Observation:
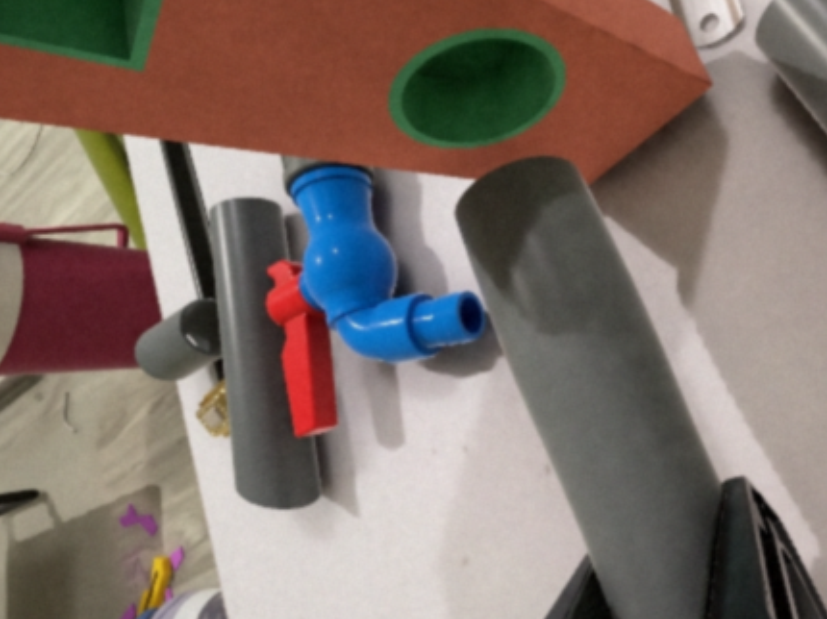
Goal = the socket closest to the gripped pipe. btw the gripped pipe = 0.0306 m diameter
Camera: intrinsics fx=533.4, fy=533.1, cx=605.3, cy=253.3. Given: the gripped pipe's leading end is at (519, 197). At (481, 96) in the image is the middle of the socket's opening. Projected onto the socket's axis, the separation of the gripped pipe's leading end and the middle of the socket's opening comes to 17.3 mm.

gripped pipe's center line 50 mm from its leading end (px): (607, 404)
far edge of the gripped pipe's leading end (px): (528, 224)
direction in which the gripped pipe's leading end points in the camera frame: [-0.40, -0.85, 0.34]
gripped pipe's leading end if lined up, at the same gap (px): (505, 165)
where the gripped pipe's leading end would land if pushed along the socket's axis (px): (497, 134)
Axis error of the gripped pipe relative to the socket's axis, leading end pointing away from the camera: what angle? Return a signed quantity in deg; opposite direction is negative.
+3
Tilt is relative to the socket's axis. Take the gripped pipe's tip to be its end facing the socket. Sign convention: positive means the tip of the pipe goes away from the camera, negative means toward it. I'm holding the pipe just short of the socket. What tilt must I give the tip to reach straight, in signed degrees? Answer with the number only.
-3
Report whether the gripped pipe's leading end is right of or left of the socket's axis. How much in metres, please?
right, 0.0005 m
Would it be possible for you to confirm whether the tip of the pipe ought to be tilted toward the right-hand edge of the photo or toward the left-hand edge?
It ought to be tilted toward the right-hand edge.
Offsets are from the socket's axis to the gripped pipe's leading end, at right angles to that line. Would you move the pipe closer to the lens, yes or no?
Yes
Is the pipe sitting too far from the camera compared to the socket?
Yes
